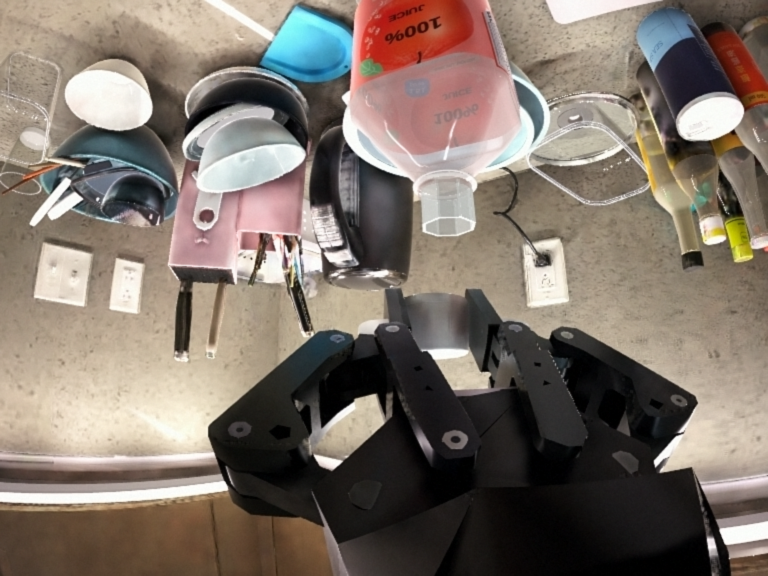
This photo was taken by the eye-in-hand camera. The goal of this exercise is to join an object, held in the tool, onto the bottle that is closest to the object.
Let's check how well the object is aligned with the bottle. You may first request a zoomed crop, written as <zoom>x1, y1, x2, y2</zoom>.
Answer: <zoom>330, 170, 520, 360</zoom>
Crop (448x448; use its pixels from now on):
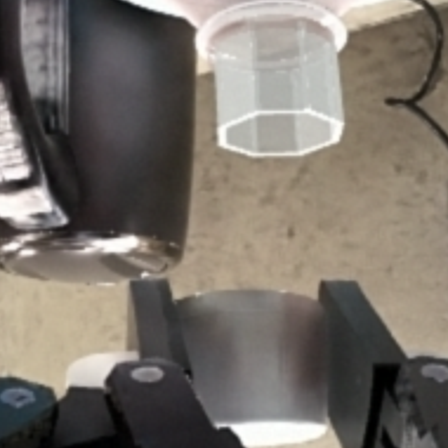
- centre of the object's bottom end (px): [239, 313]
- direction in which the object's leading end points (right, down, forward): [0.00, -0.95, 0.31]
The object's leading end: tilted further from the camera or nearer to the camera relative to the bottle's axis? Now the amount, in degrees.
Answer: 5° further
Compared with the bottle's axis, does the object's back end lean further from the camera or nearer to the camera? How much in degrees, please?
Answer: 5° nearer
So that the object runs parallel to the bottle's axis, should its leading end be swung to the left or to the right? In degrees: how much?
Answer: 1° right
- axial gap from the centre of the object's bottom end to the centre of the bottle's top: 37 mm
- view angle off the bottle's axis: 68°
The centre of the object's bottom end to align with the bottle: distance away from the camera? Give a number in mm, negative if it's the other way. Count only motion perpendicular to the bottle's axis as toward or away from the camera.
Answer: +3
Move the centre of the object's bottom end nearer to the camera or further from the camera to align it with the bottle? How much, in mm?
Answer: 3 mm further
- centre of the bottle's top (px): [279, 134]
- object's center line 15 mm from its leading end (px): [242, 390]
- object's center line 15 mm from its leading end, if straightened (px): [241, 391]
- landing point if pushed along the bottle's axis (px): [232, 131]
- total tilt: 5°
